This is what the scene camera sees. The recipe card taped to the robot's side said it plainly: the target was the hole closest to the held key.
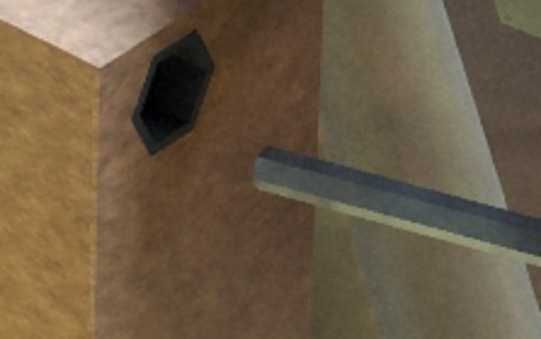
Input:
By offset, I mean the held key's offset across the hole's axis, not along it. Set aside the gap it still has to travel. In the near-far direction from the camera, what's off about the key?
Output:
It's too far from the camera.

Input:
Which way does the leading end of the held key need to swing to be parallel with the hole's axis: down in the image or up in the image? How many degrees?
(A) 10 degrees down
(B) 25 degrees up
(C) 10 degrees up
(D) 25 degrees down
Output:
C

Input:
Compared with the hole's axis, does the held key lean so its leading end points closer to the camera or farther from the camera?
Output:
Closer

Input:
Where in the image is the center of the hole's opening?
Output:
(173, 92)

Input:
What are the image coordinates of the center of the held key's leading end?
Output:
(261, 167)

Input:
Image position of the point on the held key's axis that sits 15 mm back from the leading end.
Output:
(403, 205)

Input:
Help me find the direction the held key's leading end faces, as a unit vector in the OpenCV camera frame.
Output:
[-0.90, -0.25, 0.35]

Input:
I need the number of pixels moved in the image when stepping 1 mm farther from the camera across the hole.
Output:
5.4

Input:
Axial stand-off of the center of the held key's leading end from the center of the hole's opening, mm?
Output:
11 mm

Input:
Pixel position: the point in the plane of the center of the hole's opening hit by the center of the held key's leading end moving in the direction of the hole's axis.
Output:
(177, 125)
